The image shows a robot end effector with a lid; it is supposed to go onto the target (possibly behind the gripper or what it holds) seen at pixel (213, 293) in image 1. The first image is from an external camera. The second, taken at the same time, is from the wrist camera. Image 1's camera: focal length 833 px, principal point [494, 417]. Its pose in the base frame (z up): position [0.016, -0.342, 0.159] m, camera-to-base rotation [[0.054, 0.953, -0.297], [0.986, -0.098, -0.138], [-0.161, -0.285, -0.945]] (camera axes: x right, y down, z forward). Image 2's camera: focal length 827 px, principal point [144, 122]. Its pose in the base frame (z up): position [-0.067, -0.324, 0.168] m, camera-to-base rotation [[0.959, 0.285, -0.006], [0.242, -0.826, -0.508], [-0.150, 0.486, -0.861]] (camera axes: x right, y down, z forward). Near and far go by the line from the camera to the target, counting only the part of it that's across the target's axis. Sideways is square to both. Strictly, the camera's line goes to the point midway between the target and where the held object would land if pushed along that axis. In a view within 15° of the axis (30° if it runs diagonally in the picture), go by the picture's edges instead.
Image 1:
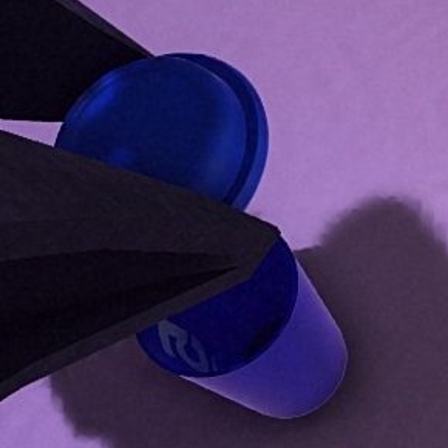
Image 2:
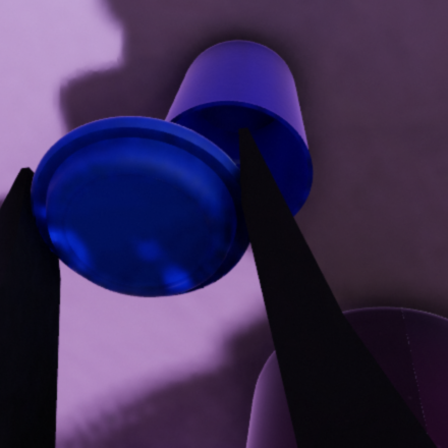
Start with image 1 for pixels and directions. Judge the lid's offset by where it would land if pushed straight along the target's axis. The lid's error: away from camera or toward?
Away from the camera.

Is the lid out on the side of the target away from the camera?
Yes

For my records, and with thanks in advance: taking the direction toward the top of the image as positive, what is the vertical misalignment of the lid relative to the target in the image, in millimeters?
+9 mm

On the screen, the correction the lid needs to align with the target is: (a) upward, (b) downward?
(b) downward

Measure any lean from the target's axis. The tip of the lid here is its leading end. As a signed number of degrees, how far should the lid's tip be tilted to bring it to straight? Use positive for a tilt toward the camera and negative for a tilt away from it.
-2°
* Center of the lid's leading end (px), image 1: [162, 165]
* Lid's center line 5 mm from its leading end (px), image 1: [142, 147]
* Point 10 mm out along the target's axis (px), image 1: [184, 267]
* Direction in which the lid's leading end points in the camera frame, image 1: [0.23, 0.26, 0.94]
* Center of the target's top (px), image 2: [229, 173]
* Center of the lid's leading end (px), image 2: [142, 206]
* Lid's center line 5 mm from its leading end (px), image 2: [137, 225]
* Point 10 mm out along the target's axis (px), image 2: [226, 203]
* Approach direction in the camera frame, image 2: [0.15, -0.49, 0.86]
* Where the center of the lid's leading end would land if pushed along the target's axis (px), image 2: [156, 153]
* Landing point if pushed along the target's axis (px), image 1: [215, 221]

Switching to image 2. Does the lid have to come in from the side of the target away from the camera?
No

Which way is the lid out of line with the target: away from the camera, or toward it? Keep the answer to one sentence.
It is out of line toward the camera.
